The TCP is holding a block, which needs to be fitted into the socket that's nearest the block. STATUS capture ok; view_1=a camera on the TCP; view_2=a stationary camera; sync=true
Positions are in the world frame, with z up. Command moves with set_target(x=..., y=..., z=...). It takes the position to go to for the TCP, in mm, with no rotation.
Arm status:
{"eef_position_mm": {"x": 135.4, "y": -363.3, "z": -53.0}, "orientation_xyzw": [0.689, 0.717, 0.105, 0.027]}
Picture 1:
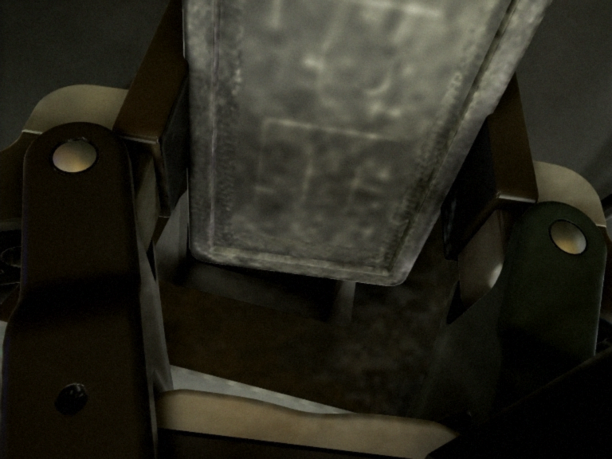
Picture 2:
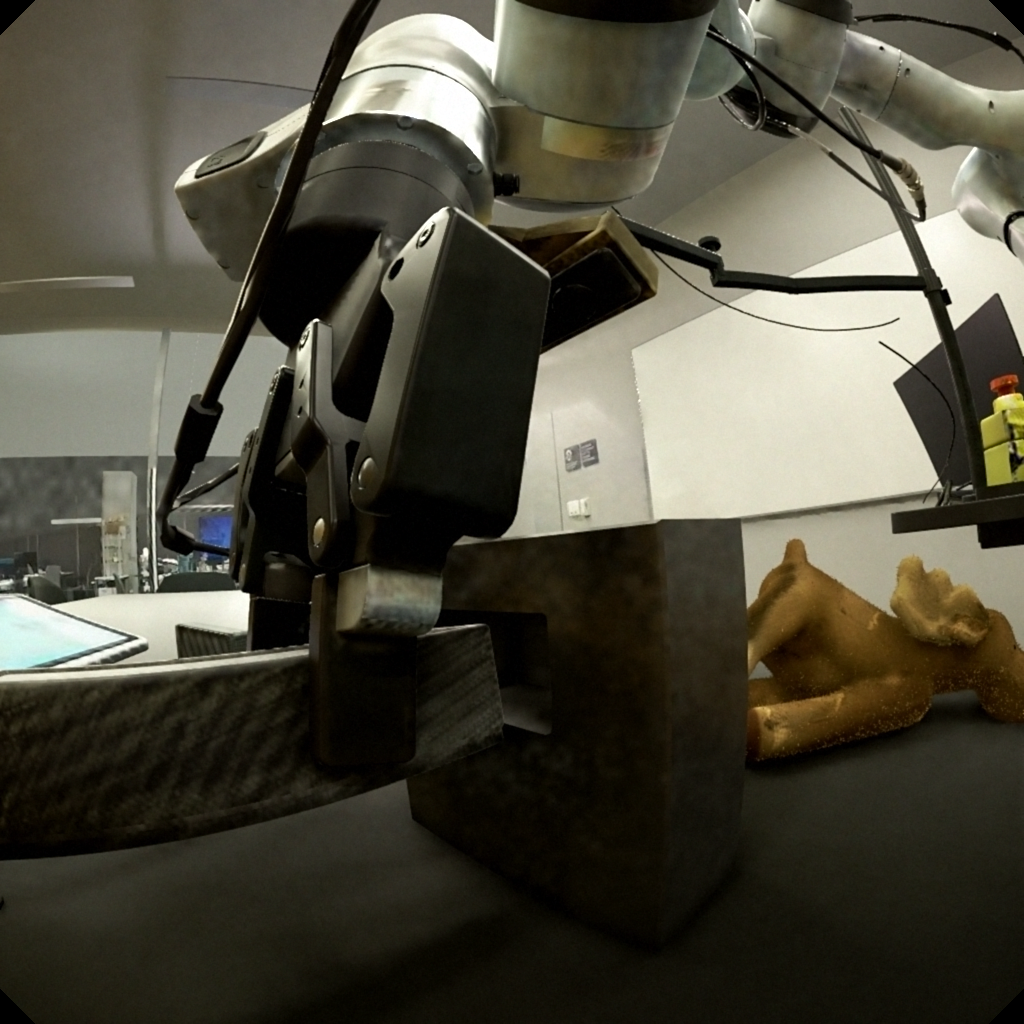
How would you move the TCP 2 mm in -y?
set_target(x=135.4, y=-365.3, z=-53.0)
